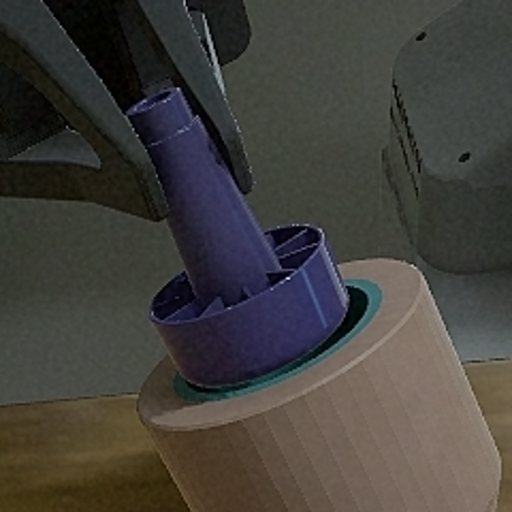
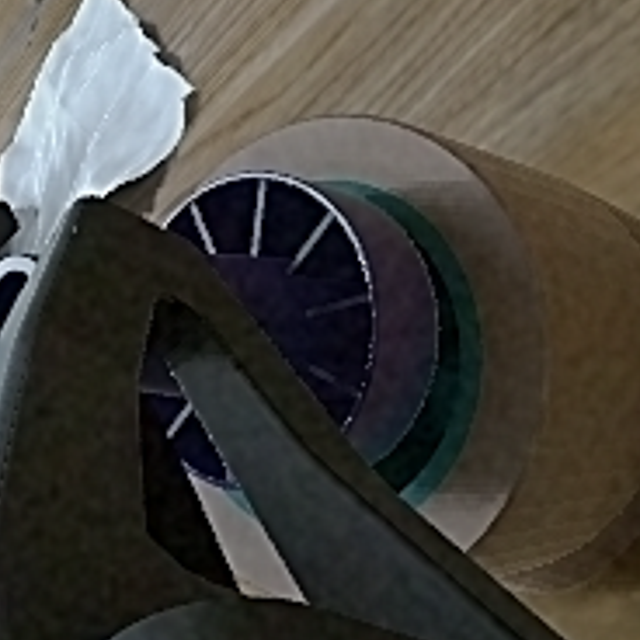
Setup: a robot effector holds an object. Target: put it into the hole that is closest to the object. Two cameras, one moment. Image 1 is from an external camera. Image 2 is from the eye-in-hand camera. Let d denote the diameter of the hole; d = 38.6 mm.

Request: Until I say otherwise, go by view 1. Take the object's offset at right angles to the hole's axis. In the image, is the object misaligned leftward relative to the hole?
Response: Yes
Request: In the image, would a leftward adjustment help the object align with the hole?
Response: No
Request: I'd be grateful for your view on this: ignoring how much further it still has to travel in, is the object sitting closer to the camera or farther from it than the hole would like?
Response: closer
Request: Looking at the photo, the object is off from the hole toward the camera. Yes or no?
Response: Yes
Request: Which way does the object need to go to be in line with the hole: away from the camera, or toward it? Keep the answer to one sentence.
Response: It needs to go away from the camera.
